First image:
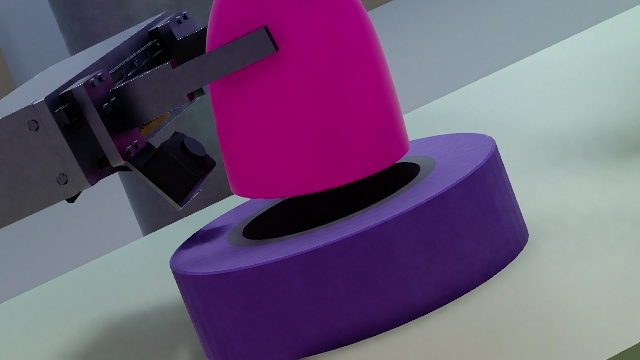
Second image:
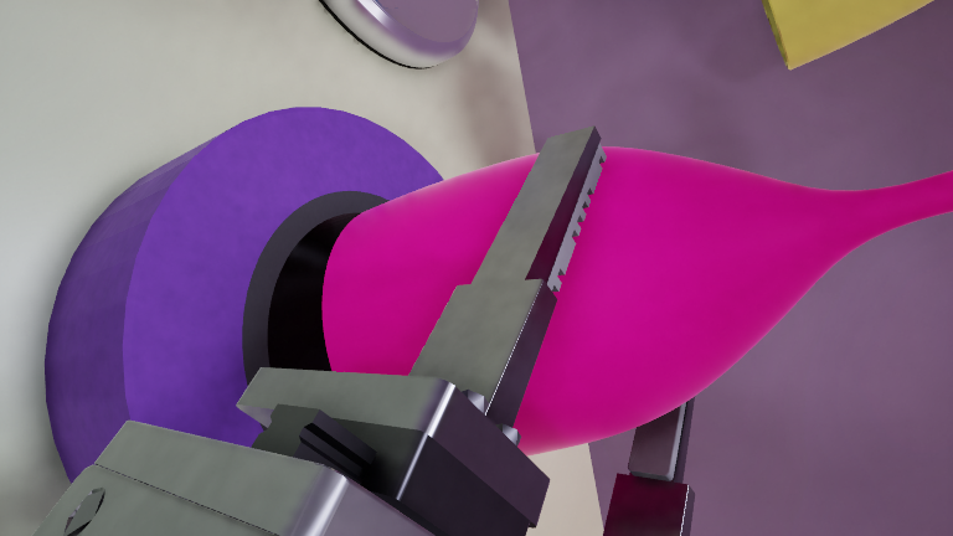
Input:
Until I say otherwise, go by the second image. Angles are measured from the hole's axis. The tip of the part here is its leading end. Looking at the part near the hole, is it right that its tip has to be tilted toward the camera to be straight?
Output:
No
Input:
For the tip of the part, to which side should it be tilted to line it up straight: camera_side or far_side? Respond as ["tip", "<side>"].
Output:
["tip", "far_side"]
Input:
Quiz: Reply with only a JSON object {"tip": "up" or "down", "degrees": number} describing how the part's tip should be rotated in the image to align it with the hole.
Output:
{"tip": "up", "degrees": 5}
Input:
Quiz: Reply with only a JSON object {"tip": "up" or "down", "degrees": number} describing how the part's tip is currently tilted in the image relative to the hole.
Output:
{"tip": "down", "degrees": 5}
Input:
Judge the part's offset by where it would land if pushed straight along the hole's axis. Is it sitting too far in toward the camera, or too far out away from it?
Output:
Too far out away from it
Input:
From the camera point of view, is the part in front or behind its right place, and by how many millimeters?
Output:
Behind, 1 mm
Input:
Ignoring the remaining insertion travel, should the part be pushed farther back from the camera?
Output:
No.
